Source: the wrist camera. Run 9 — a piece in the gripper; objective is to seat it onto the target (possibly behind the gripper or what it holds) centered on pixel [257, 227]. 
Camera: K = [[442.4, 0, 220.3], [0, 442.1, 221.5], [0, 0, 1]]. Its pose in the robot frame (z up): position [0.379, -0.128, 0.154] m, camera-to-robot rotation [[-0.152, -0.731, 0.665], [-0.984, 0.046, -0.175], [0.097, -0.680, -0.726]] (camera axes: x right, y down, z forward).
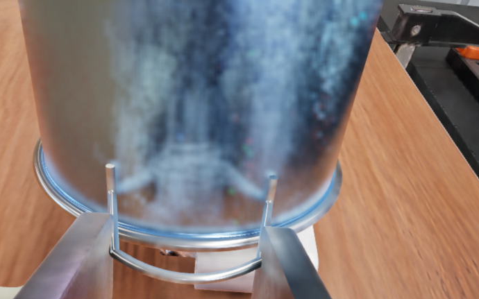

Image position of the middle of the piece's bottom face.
[192, 153]
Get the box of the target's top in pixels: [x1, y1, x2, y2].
[196, 197, 320, 261]
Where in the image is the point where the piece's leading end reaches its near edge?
[161, 252]
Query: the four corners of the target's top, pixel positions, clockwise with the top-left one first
[200, 197], [311, 206], [320, 261], [196, 252]
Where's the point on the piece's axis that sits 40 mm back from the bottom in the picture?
[201, 24]
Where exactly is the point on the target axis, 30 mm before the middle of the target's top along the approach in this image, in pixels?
[270, 170]
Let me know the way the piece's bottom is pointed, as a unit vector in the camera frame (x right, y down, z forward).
[-0.10, 0.79, 0.61]
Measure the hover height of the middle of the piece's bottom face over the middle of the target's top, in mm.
38.6 mm
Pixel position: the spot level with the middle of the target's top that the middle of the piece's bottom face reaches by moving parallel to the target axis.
[187, 231]
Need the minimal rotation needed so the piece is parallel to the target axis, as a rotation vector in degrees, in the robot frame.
[-1, -9, 0]
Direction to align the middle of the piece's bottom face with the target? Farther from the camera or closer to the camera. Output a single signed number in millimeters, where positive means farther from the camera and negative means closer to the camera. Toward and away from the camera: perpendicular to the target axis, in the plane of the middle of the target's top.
7.8
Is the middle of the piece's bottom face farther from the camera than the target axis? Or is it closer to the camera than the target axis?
closer
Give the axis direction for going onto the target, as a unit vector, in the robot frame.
[0.00, 0.00, -1.00]
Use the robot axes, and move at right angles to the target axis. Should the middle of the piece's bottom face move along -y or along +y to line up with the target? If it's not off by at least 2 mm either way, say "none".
-y
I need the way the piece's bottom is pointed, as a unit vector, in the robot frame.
[-0.15, 0.02, -0.99]
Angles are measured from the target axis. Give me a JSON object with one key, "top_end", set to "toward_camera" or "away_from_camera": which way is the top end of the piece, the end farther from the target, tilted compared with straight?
{"top_end": "away_from_camera"}
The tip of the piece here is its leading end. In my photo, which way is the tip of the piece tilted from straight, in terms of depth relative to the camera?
Toward the camera
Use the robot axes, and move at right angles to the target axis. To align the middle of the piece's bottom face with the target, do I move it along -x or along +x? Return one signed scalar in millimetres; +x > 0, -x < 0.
0.3
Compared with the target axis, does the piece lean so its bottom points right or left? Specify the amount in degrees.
right, 1 degree
